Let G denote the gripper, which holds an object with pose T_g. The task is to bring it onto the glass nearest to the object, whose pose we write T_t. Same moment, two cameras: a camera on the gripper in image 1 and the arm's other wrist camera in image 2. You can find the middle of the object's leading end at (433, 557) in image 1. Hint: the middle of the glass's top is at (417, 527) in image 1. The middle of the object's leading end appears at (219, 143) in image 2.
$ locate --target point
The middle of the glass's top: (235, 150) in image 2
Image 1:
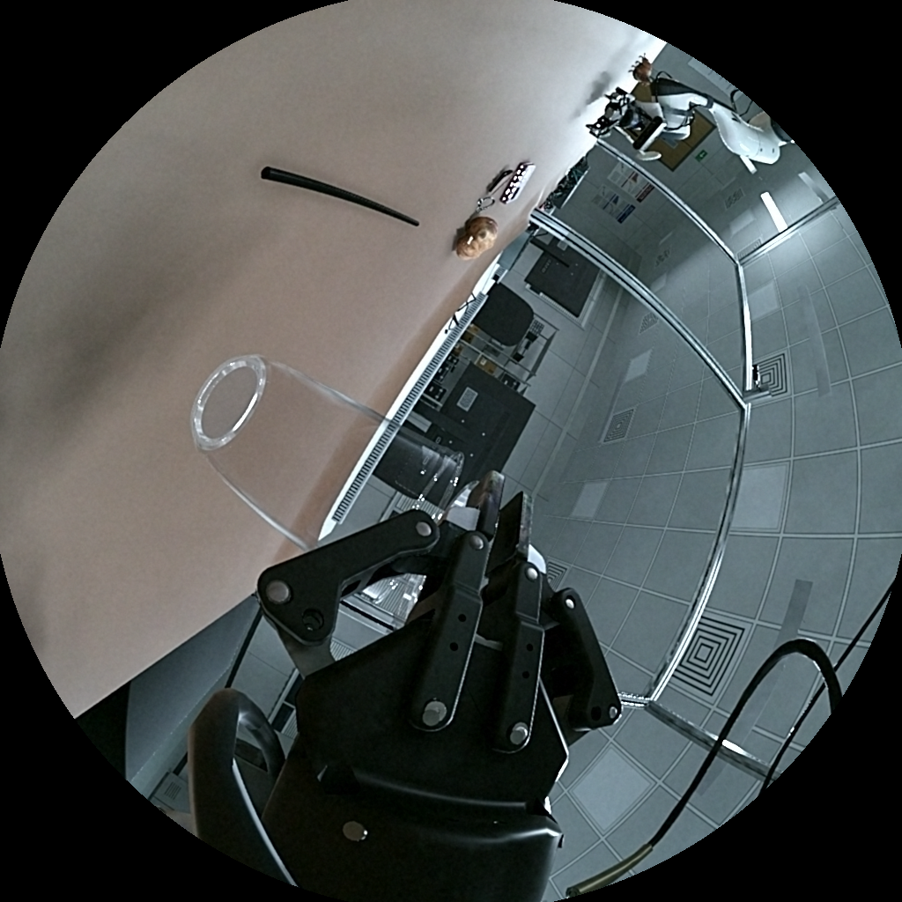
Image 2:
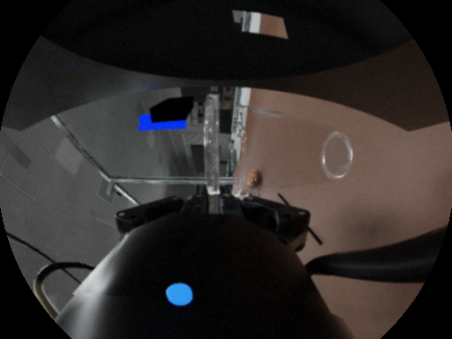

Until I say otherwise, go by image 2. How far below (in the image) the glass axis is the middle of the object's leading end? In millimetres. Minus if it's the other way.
-6.7
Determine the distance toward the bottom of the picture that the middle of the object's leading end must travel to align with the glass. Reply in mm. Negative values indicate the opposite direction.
6.7
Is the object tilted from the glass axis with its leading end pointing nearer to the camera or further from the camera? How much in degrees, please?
Nearer, 1°
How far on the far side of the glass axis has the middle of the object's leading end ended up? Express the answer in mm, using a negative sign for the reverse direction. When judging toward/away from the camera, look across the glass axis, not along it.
-7.8
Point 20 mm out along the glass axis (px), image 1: (447, 544)
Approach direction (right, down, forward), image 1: [-0.85, -0.52, -0.10]
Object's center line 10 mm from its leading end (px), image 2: (209, 143)
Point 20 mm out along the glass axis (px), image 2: (216, 150)
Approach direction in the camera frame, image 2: [1.00, 0.01, 0.06]
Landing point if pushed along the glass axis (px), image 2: (236, 143)
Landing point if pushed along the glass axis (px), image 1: (407, 543)
